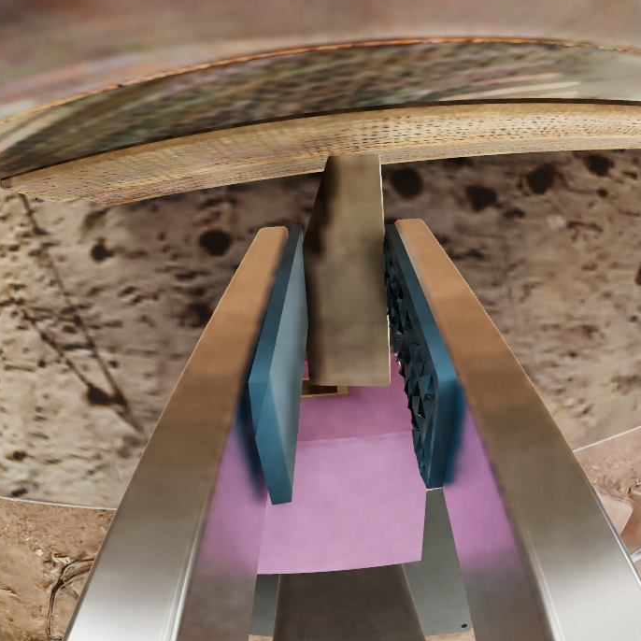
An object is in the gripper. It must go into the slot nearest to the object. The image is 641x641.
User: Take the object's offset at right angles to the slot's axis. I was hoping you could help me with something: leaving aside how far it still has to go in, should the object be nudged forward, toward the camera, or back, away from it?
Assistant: back
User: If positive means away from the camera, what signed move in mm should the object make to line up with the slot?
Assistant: +7 mm
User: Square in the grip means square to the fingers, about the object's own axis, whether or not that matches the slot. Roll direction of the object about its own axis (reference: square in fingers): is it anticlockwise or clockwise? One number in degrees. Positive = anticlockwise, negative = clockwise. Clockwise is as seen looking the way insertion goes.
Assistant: -8
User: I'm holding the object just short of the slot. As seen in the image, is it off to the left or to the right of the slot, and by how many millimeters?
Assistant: To the right, 13 mm
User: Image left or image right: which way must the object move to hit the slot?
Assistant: Image left
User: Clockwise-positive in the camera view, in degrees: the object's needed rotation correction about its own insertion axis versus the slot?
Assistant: -11°
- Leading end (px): (350, 380)
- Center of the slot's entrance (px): (297, 388)
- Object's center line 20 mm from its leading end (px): (345, 296)
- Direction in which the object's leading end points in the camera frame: [0.06, 0.97, 0.24]
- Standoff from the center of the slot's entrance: 5 mm
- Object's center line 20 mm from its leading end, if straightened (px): (345, 296)
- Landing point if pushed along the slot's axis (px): (351, 399)
